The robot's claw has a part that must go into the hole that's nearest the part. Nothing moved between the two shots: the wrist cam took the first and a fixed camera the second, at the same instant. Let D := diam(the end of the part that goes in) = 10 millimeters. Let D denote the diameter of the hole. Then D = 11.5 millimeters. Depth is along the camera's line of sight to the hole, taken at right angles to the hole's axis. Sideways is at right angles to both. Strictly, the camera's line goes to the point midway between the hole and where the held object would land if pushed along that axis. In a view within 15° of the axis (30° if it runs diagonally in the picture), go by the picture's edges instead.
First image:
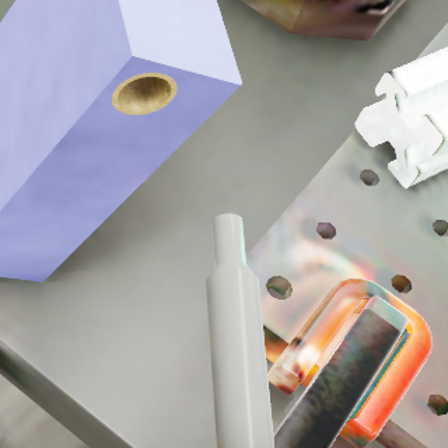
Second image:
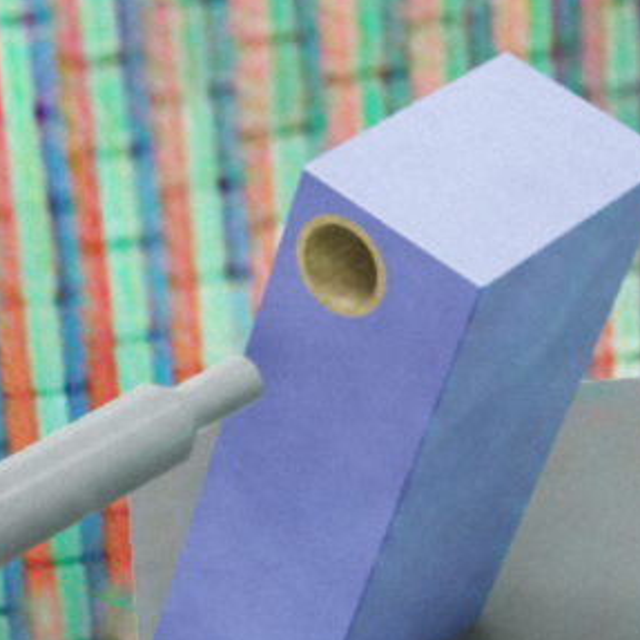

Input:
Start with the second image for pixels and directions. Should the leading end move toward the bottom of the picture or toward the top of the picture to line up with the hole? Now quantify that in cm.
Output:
up, 0.5 cm
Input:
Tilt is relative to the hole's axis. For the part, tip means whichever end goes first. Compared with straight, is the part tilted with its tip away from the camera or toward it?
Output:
It's tilted with its tip toward the camera.
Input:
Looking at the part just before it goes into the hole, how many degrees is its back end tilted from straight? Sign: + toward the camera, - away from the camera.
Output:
-9°
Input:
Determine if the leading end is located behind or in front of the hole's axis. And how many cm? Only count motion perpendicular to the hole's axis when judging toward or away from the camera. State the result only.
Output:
in front, 0.8 cm
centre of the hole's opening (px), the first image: (144, 94)
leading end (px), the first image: (226, 221)
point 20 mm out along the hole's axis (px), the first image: (164, 172)
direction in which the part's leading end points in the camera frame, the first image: [-0.01, -0.89, 0.45]
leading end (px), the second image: (245, 377)
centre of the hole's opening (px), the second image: (340, 266)
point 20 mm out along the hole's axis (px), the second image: (244, 325)
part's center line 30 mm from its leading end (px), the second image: (49, 486)
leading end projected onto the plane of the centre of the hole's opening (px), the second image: (404, 276)
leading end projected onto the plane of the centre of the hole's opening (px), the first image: (190, 90)
